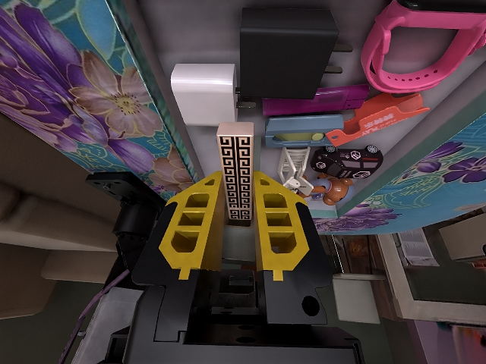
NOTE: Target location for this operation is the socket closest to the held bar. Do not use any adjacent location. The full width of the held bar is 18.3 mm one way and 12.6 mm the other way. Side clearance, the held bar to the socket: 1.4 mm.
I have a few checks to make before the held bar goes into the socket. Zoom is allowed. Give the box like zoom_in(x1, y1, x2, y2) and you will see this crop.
zoom_in(190, 140, 290, 240)
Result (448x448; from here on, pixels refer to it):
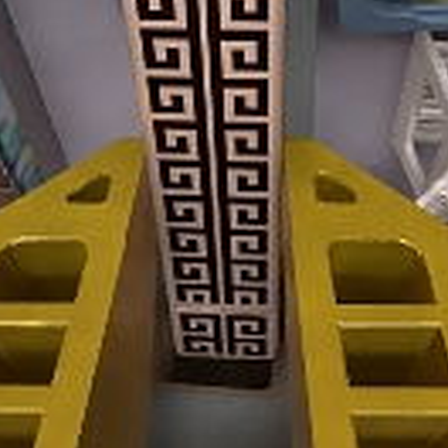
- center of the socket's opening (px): (217, 345)
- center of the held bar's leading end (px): (227, 330)
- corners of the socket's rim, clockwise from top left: (166, 302), (276, 310), (271, 391), (156, 382)
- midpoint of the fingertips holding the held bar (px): (218, 154)
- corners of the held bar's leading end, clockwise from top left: (183, 300), (276, 303), (274, 363), (175, 359)
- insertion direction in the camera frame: [0.02, 0.48, 0.87]
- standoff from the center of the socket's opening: 3 mm
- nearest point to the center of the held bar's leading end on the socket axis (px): (216, 340)
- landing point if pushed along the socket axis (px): (227, 336)
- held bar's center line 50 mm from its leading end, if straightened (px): (214, 202)
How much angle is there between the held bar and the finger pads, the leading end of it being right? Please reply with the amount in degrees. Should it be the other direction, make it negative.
0
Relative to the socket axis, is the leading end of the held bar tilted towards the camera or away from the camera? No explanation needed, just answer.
towards
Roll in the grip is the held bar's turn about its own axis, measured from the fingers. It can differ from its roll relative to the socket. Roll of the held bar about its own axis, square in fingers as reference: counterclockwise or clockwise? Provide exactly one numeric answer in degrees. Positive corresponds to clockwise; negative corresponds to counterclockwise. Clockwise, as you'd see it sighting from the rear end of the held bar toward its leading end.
2
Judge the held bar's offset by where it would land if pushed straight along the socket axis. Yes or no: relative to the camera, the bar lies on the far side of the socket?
Yes
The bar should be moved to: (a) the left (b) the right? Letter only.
a
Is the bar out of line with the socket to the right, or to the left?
right
